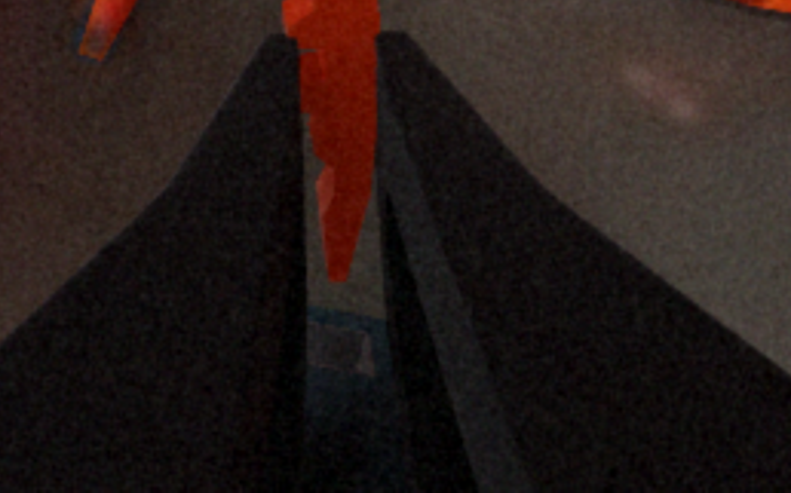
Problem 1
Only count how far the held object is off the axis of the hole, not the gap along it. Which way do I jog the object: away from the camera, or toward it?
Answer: away
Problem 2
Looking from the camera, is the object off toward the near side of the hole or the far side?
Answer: Near side
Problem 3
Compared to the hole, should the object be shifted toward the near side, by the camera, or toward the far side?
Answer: Toward the far side, 7 mm.
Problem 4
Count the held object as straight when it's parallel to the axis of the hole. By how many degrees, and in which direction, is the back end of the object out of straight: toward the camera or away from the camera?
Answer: 13.6°, toward the camera
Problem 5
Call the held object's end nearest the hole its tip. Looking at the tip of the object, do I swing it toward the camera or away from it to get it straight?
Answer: Toward
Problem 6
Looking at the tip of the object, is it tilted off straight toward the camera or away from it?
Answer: Away
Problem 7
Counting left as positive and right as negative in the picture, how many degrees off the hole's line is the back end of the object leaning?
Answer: 8.5°
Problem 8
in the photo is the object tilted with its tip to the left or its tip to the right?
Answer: right
